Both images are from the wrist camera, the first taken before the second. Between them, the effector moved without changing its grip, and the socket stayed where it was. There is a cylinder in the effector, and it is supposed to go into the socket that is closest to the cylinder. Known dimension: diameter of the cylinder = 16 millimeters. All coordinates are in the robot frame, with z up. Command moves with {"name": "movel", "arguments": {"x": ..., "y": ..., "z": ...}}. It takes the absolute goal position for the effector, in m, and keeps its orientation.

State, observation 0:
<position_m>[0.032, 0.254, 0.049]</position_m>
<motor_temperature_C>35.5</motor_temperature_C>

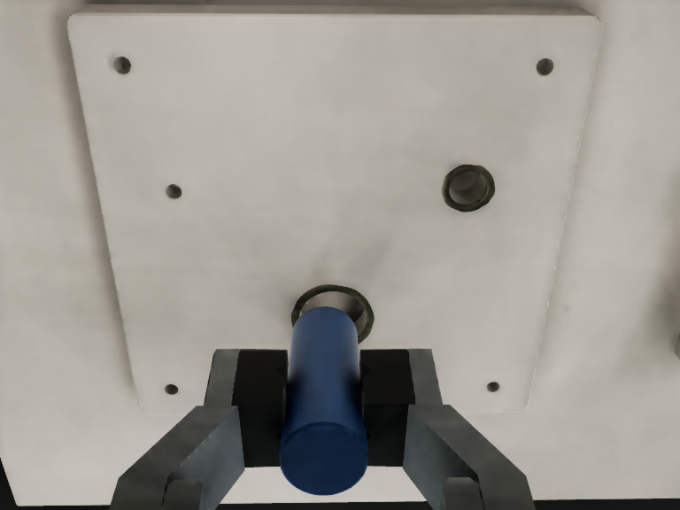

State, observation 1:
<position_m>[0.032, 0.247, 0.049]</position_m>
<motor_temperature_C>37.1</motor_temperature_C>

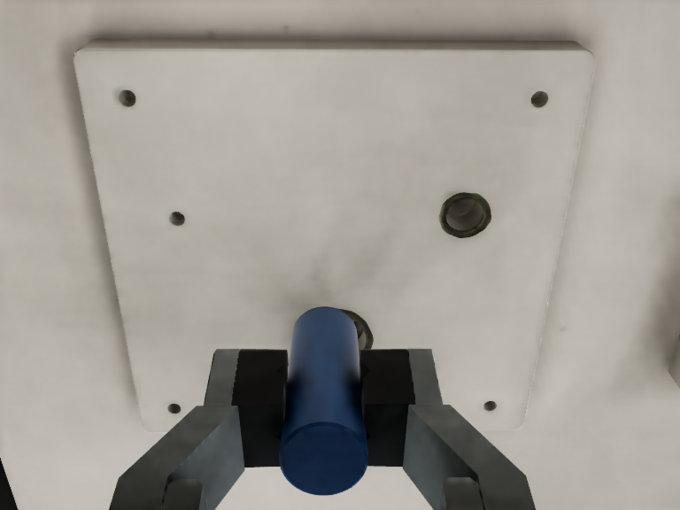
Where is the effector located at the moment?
[0.032, 0.247, 0.049]
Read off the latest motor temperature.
37.1 C
